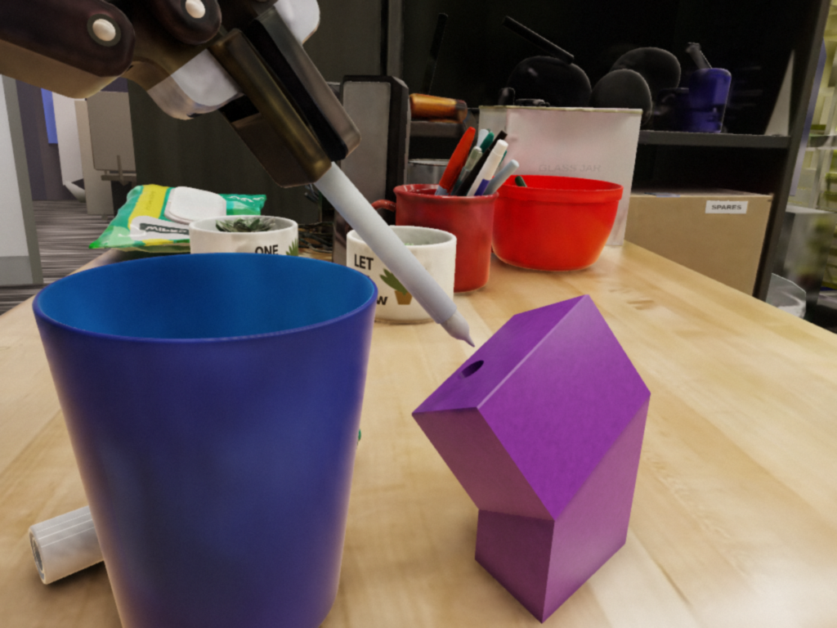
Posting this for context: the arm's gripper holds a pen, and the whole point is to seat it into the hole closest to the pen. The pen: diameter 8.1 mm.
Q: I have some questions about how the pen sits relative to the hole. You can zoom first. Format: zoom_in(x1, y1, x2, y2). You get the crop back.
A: zoom_in(380, 280, 540, 440)
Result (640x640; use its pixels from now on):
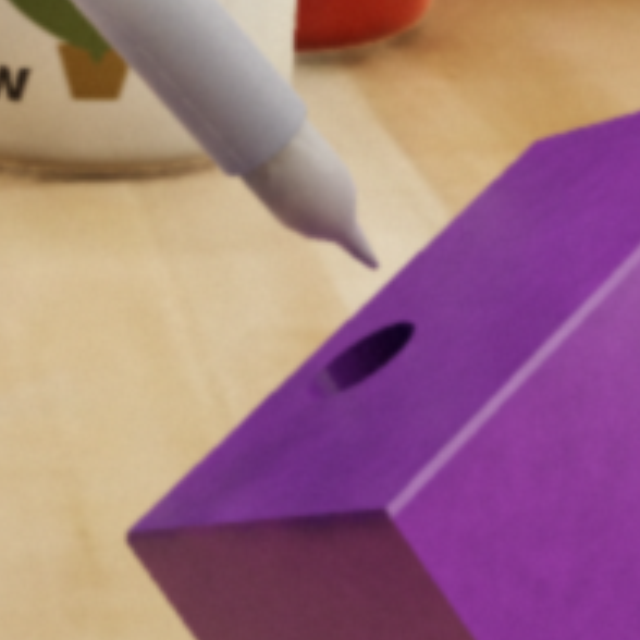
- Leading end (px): [375, 267]
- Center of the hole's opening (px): [361, 360]
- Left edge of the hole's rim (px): [308, 395]
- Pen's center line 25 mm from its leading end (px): [172, 32]
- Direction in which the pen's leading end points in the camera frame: [0.63, 0.71, 0.33]
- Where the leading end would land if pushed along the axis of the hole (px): [424, 338]
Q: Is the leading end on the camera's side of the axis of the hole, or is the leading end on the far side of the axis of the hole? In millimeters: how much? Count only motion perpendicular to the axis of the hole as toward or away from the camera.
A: Camera's side, 4.9 mm
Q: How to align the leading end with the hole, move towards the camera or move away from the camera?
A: Away
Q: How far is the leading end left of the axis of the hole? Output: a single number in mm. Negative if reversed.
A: -5.0
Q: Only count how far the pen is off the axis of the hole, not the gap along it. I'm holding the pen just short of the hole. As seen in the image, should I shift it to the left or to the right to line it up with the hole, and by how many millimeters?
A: To the left, 5.0 mm
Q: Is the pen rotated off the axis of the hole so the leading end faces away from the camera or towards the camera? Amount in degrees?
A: Away, 10°
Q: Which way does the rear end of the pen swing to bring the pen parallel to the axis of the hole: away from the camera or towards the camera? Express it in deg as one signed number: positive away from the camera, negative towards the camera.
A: 10
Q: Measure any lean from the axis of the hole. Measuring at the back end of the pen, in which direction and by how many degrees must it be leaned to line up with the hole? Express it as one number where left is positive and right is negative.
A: -6°
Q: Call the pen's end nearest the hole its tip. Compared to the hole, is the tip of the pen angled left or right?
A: Right.
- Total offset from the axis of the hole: 7.0 mm
